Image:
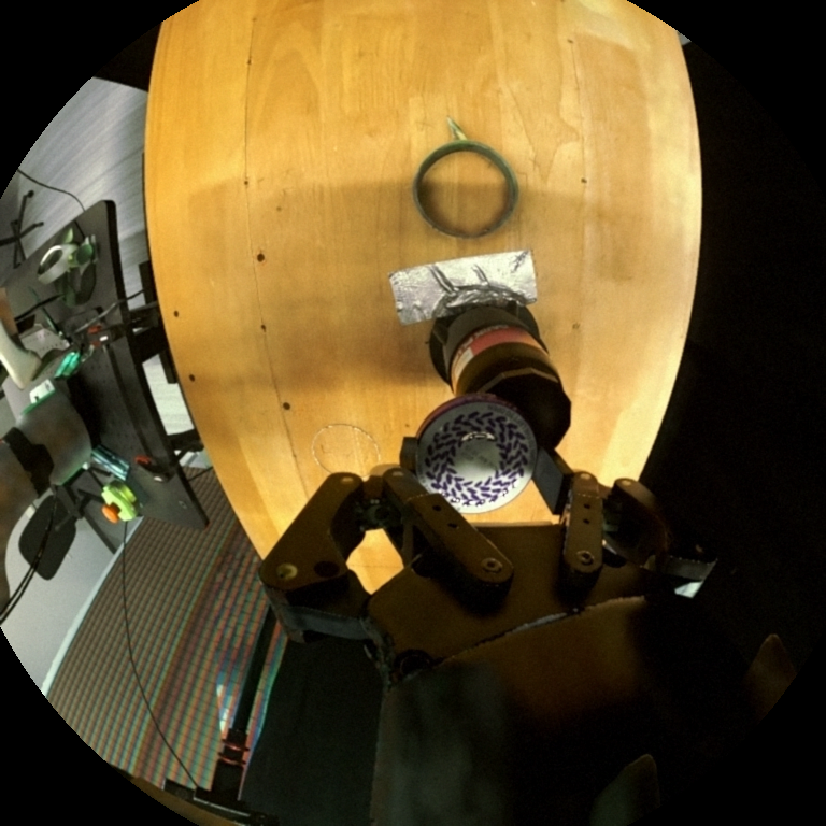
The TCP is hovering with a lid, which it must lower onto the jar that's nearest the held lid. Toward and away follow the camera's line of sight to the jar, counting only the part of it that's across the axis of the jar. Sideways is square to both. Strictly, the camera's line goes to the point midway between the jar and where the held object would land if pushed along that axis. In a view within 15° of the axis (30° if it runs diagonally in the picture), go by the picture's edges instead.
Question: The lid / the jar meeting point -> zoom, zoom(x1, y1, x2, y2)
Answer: zoom(250, 280, 580, 610)
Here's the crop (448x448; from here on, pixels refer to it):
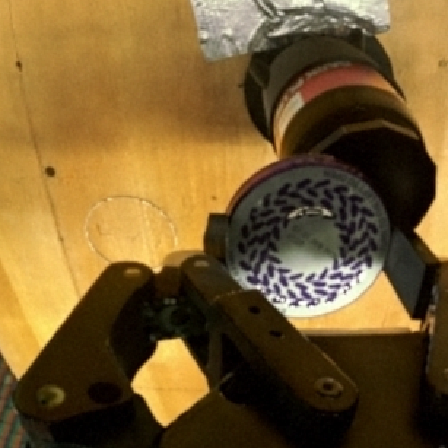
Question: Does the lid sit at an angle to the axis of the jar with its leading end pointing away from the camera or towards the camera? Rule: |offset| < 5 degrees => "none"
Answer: away
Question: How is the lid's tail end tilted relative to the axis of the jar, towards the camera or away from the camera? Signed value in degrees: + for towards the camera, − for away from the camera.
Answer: 11.1
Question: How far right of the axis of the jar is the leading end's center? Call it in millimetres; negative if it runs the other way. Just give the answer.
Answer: -29.7
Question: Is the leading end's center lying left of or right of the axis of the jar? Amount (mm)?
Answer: left, 29.7 mm
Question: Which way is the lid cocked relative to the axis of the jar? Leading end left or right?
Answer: left
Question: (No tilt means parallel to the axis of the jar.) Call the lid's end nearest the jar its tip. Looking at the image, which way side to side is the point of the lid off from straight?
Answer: Left
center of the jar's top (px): (370, 194)
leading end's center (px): (305, 237)
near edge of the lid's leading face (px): (277, 159)
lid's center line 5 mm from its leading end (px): (308, 242)
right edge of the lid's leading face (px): (385, 208)
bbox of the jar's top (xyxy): [298, 126, 437, 251]
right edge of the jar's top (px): (438, 173)
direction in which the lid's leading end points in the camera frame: [0.02, -0.30, 0.95]
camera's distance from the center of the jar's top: 18.1 cm
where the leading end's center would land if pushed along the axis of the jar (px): (302, 217)
